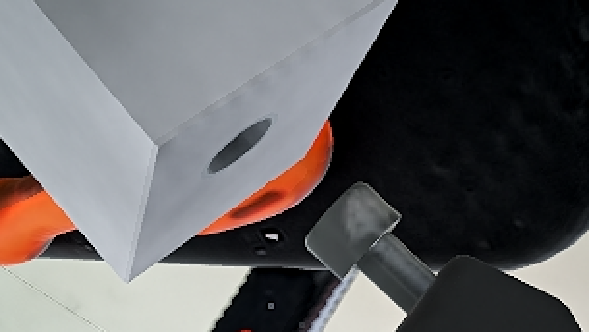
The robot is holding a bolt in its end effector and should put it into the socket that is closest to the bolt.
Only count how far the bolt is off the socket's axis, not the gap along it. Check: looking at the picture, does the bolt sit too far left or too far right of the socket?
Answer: Too far right

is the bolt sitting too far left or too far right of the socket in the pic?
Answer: too far right

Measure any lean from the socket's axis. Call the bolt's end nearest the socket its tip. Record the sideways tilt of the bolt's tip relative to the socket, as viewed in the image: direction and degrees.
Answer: Left, 7°

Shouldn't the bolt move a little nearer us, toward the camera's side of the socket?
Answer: No

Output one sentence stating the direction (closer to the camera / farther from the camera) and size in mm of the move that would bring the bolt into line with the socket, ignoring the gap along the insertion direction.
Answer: Move it 11 mm farther from the camera.
